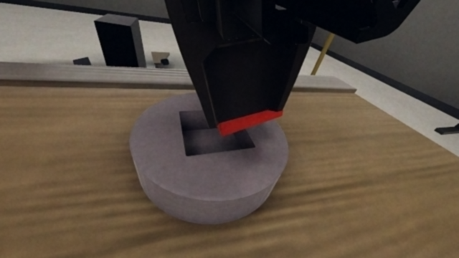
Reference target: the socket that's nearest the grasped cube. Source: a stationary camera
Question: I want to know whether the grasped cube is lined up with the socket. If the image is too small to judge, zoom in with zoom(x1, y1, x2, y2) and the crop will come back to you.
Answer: zoom(110, 0, 340, 230)
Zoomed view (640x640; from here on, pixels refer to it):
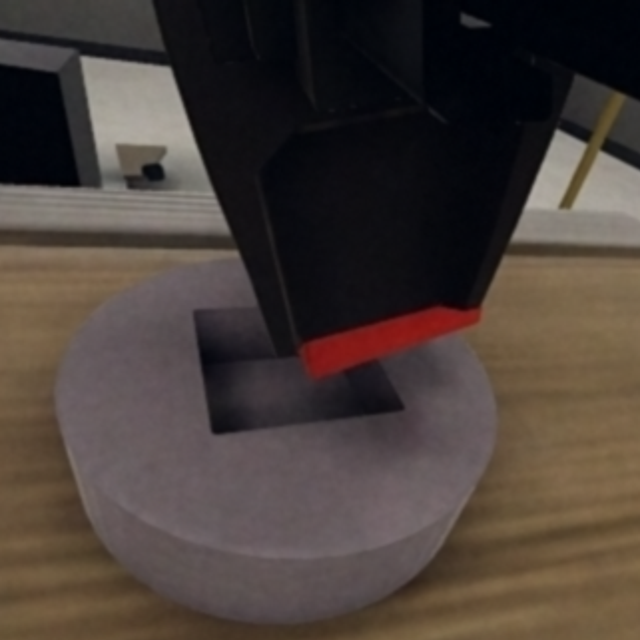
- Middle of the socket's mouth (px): (291, 356)
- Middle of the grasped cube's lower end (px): (361, 297)
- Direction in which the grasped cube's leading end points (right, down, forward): [0.08, 0.69, 0.72]
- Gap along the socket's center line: 9.9 mm
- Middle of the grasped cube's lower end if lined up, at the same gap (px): (297, 309)
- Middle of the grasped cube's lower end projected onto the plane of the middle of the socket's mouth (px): (351, 342)
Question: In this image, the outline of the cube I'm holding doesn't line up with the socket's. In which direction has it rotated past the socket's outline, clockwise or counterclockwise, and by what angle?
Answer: Counterclockwise, 4°.
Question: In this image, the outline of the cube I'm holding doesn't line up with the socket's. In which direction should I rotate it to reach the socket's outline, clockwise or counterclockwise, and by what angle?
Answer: Clockwise, 4°.
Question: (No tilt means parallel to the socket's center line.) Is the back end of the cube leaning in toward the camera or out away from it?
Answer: toward
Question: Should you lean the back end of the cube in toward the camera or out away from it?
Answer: away
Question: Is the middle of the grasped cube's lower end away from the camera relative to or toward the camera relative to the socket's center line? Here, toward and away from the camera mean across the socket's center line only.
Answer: Away
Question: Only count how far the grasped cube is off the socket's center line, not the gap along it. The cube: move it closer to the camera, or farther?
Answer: Closer
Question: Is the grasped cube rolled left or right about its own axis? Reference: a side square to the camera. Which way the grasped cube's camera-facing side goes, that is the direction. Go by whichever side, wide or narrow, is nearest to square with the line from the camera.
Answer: Right
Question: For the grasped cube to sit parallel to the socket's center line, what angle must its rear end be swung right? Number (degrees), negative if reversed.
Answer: 12
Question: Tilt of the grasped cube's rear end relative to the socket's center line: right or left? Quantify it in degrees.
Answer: 12° left
